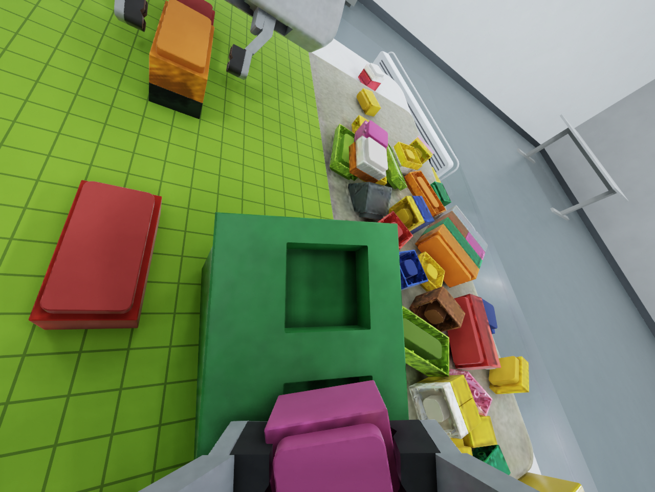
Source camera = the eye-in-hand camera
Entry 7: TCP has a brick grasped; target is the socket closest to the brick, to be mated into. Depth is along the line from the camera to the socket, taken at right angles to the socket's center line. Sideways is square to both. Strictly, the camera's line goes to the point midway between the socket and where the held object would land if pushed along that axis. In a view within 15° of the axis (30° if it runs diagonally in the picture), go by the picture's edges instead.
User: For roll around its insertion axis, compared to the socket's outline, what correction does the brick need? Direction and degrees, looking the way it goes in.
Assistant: Clockwise 9°
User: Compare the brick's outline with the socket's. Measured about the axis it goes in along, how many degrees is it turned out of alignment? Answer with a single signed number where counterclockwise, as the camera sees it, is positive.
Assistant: +9 degrees
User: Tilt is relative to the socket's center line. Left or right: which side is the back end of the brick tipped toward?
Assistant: Left
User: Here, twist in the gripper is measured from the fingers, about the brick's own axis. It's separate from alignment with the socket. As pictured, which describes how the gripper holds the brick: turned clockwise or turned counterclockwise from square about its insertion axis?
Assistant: It's held turned counterclockwise from square.
